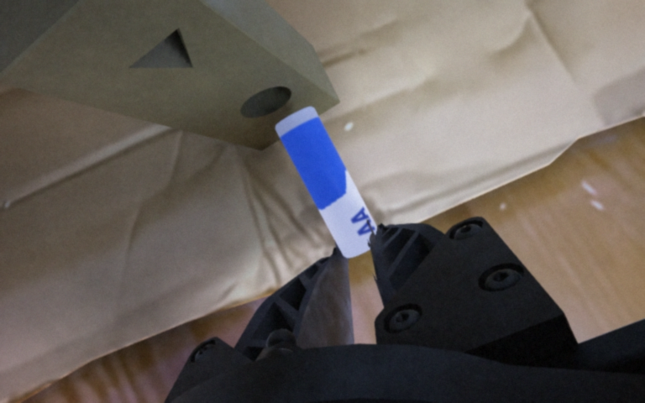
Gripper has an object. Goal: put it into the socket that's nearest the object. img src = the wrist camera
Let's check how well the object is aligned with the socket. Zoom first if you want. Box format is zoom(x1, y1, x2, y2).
zoom(170, 30, 420, 280)
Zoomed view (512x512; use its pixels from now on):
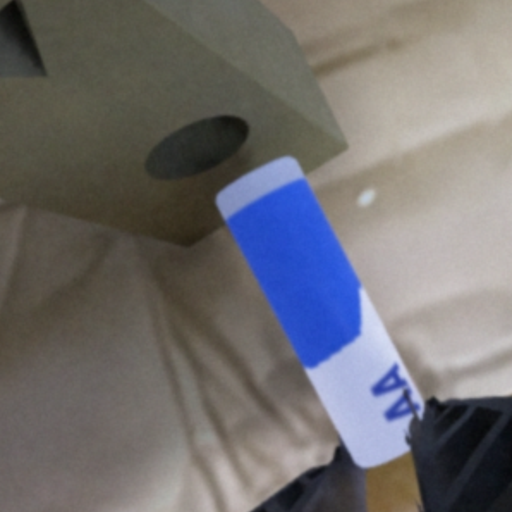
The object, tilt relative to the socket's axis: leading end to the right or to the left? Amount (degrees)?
left, 3 degrees
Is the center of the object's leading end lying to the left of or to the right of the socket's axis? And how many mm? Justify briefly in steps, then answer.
Leading end at (252, 176), socket at (197, 149)
Gap along the axis ≈ 8.0 mm
Pushed straight in, it lands at (232, 132)
Its miss has a component of 38.7 px to the right
Scale that way ≈ 6.27 px/mm
Offset = 38.7 / 6.27 = 6.2 mm
Answer: right, 6.2 mm
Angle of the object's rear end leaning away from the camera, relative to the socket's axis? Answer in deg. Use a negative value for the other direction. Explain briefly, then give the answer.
If it were straight, the object would be seen about 68° from end-on
It's seen about 82° from end-on
Its rear end leans 82 - 68 = 14° further from the camera, so its leading end points nearer to the camera
Answer: 14
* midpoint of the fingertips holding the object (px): (374, 397)
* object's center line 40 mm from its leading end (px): (371, 398)
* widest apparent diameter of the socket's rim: 112 px
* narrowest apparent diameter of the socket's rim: 49 px
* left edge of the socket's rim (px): (146, 172)
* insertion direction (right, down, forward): [-0.41, -0.89, 0.18]
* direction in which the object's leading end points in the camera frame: [-0.47, -0.88, -0.07]
